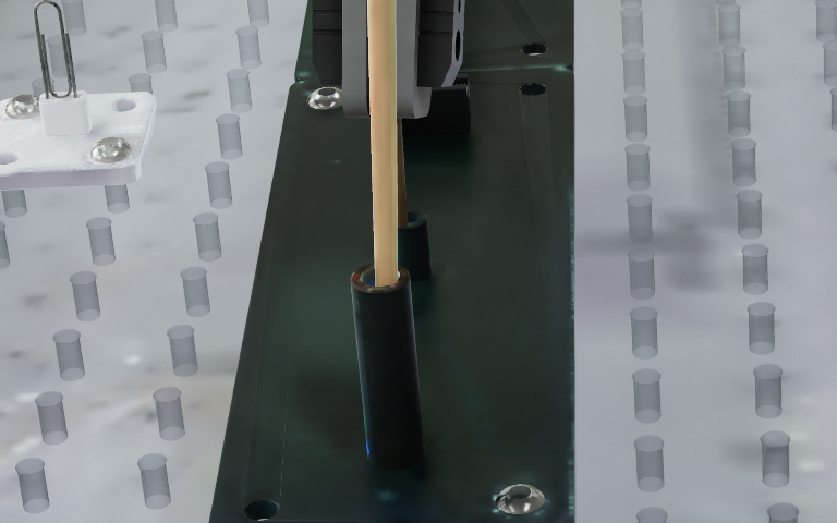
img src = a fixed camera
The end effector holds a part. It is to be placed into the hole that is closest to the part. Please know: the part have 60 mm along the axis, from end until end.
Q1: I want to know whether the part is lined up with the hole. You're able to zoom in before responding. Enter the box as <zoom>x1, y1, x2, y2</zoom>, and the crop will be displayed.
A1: <zoom>310, 90, 490, 270</zoom>
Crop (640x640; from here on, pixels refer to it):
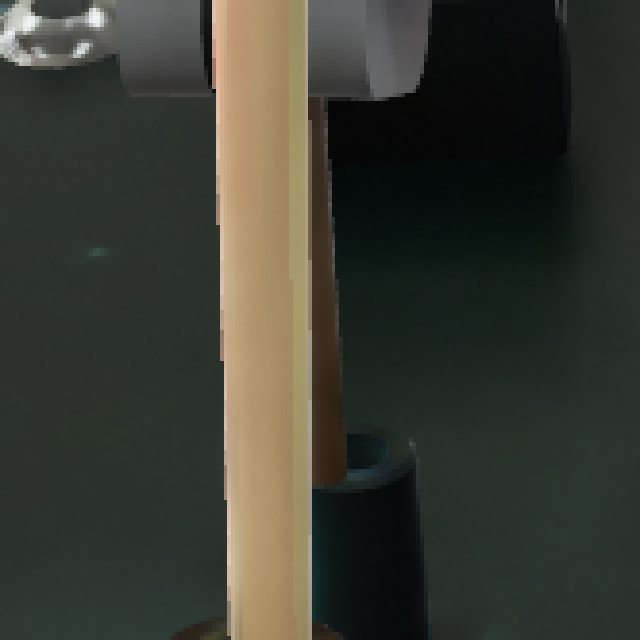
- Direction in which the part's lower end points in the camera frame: [0.05, 0.86, 0.50]
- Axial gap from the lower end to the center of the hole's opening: 2.9 mm
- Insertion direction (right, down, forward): [0.07, 0.86, 0.50]
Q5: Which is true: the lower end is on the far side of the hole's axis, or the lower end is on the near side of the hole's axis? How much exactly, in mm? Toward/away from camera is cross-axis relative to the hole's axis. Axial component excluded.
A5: 8.0 mm to the near side
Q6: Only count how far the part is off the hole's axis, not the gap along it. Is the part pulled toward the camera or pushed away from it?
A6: pulled
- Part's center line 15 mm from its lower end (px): [313, 257]
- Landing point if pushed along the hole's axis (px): [331, 519]
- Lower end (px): [328, 478]
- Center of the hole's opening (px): [351, 452]
